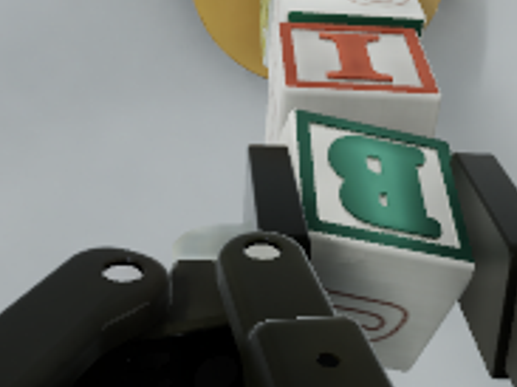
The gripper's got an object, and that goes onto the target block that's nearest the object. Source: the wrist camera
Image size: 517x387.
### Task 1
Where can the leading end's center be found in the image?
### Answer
[343, 180]
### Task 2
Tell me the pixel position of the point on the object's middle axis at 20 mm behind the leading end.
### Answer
[353, 261]
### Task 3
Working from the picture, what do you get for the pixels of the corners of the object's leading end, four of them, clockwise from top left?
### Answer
[291, 104], [451, 139], [388, 248], [243, 219]
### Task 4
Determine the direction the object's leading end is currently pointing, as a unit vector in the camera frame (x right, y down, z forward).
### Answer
[0.03, -0.64, 0.77]
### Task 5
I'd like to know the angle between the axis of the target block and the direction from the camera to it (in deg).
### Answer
34
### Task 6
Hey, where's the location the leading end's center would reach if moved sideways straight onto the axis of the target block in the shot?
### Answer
[357, 179]
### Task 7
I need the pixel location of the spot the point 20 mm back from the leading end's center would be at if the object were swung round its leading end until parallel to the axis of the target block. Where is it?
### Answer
[355, 246]
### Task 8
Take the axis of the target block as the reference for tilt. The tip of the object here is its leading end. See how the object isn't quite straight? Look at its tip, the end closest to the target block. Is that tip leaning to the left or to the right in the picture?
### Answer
Right
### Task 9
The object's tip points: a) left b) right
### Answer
b
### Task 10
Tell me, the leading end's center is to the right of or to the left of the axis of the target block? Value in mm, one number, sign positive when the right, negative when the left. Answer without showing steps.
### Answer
-2.7
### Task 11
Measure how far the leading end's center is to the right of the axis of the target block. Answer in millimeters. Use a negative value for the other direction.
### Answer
-2.7
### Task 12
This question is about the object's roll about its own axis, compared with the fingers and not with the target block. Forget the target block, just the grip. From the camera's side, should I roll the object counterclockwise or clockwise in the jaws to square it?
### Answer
counterclockwise
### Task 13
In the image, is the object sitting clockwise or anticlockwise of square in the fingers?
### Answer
clockwise
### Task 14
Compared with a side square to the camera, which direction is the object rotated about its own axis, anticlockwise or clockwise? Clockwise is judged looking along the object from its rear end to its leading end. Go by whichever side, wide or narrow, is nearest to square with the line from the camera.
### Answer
clockwise
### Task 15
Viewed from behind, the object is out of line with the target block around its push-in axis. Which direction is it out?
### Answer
Clockwise
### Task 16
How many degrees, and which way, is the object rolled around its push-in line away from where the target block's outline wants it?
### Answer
12° clockwise.
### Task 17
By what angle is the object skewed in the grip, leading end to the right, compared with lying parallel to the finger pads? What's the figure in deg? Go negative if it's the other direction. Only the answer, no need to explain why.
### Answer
0
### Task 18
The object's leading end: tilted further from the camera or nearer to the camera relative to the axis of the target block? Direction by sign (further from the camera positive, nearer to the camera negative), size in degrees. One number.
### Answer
-10
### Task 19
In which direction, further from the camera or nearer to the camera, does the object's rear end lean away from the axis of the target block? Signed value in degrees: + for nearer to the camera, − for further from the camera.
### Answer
-10
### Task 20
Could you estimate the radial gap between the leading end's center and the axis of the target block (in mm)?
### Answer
2.7
